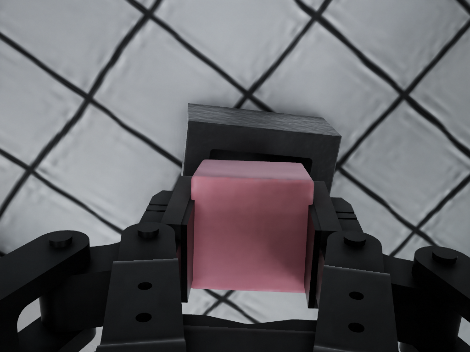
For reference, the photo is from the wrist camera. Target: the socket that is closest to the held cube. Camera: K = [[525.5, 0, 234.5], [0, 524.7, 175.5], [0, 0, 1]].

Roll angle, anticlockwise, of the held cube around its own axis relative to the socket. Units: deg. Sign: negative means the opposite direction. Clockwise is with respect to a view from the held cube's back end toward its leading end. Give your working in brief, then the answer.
Across its leading end, its midline runs from [201, 206] to [300, 210]
Matched to the socket, that would run from [201, 202] to [299, 214]
So it's rolled about 5° anticlockwise
So: 5
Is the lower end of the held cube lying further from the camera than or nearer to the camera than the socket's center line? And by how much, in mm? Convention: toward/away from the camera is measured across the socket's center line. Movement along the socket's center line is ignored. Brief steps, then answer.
Leading end at [250, 208], socket at [255, 200]
Gap along the axis ≈ 11.6 mm
Pushed straight in, it lands at [246, 194]
Its miss has a component of 7.5 px nearer to the camera
Scale that way ≈ 2.6 px/mm
Offset = 7.5 / 2.6 = 2.9 mm
So: nearer, 2.9 mm
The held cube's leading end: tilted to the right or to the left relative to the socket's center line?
right
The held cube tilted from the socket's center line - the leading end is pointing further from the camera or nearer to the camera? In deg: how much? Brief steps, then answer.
If it were straight, the held cube would be seen about 25° from end-on
It's seen about 13° from end-on
Its back end leans 25 - 13 = 12° nearer to the camera, so its leading end points further from the camera
So: further, 12 degrees
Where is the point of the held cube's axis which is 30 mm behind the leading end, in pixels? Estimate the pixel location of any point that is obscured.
[250, 233]
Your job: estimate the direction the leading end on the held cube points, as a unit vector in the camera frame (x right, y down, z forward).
[0.03, -0.17, 0.98]
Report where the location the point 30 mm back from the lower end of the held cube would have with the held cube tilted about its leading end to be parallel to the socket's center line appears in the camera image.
[262, 251]
